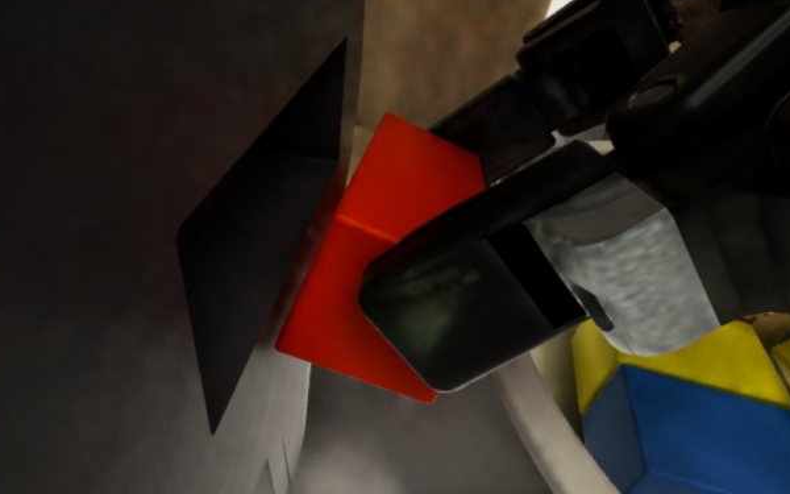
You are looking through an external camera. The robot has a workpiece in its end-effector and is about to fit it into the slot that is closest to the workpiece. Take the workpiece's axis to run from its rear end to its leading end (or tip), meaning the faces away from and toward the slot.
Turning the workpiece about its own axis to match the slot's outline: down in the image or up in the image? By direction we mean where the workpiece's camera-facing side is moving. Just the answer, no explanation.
Down

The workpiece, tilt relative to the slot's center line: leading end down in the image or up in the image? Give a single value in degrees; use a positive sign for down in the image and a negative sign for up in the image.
-14

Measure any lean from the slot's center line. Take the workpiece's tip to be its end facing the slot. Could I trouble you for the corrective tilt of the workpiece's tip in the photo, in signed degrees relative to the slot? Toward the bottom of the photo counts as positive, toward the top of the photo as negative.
+14°

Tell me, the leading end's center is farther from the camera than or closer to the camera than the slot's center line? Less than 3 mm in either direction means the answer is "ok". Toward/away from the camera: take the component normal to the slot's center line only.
Farther

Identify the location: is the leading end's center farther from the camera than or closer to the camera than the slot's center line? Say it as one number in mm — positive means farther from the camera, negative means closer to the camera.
+22.4

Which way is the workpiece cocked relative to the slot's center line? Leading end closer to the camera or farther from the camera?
Closer

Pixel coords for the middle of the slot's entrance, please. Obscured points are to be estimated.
(298,180)

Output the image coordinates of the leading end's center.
(343,200)

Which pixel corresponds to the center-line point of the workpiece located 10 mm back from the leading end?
(387,219)

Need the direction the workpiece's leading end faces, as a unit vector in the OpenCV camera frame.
[-0.89, -0.41, -0.18]

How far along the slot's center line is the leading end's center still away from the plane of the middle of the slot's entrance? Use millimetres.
4.1 mm

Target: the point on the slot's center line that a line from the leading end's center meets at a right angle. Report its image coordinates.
(325,184)

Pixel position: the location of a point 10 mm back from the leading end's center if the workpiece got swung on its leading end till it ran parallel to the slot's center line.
(390,207)

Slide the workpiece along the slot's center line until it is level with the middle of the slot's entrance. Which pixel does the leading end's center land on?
(323,196)
